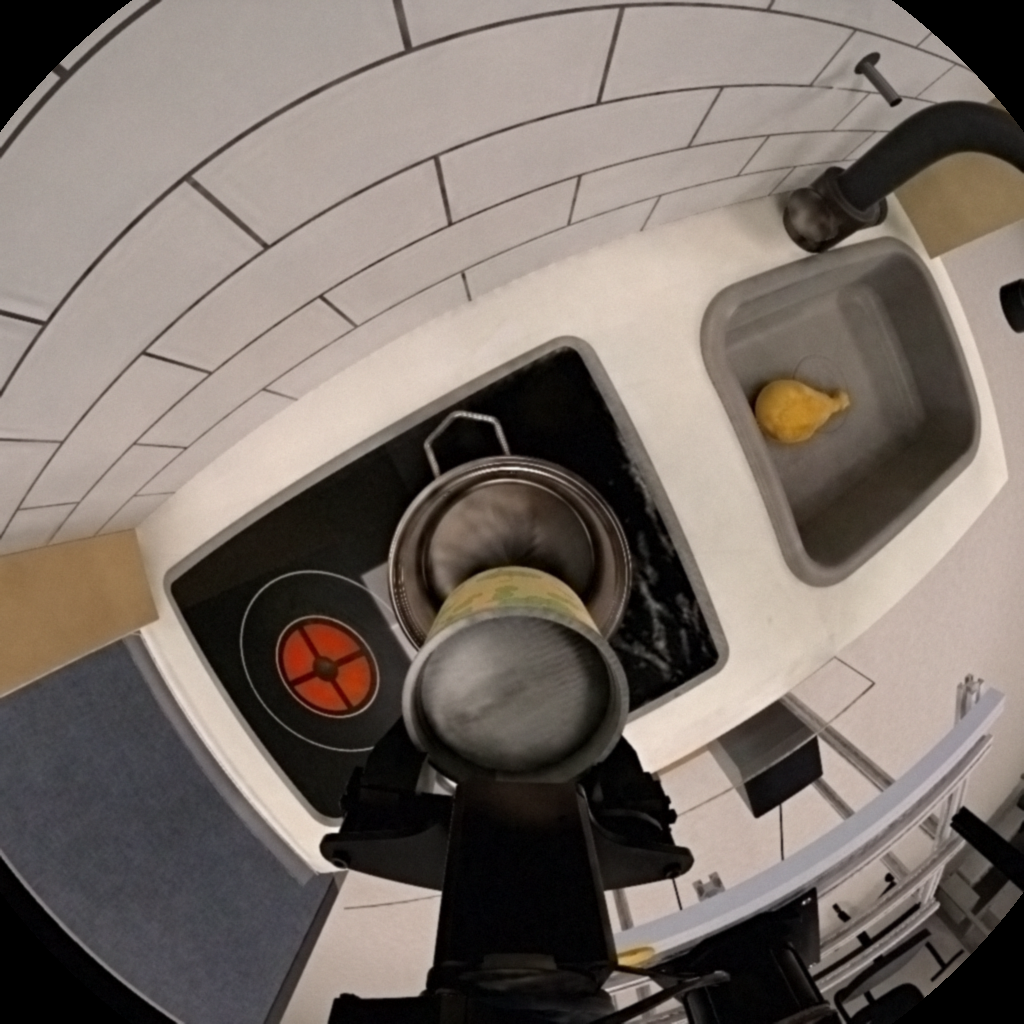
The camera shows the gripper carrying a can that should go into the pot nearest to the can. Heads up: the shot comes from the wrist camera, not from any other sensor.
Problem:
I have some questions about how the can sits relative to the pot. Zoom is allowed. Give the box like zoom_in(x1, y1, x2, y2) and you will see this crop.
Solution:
zoom_in(220, 300, 760, 840)
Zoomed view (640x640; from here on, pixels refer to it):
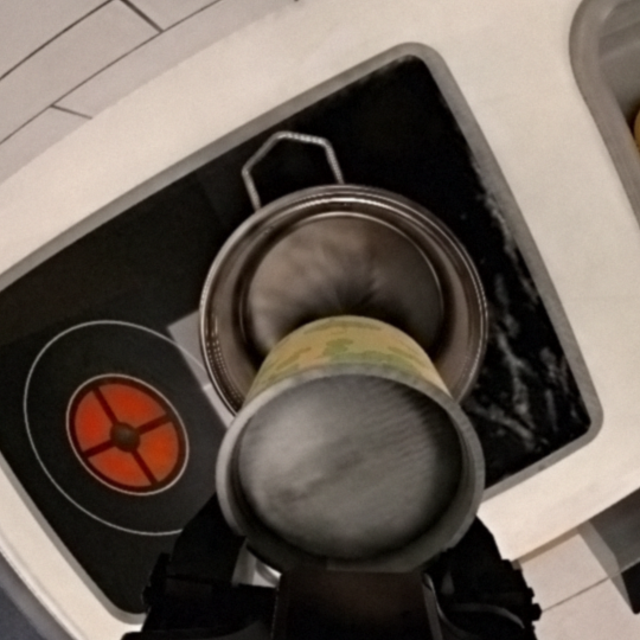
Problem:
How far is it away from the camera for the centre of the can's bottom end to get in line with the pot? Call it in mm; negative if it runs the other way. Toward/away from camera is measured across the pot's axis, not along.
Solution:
-25.3
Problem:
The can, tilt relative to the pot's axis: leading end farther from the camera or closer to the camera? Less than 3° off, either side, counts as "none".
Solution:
none
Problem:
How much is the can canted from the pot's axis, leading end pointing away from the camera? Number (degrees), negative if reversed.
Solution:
1
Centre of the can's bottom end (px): (347, 408)
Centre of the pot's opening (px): (343, 334)
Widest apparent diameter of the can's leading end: 189 px
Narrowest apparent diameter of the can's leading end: 172 px
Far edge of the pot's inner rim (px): (345, 458)
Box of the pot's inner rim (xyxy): [208, 194, 479, 458]
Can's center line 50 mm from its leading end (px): (350, 481)
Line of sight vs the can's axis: 22°
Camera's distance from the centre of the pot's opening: 17.5 cm
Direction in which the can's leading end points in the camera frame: [-0.01, -0.09, 1.00]
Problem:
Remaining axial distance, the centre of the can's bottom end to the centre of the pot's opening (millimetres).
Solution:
Unclear from nearly end-on: roughly 0 to 6 mm. A side view would settle it.
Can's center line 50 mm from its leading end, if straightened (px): (349, 482)
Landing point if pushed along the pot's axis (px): (347, 404)
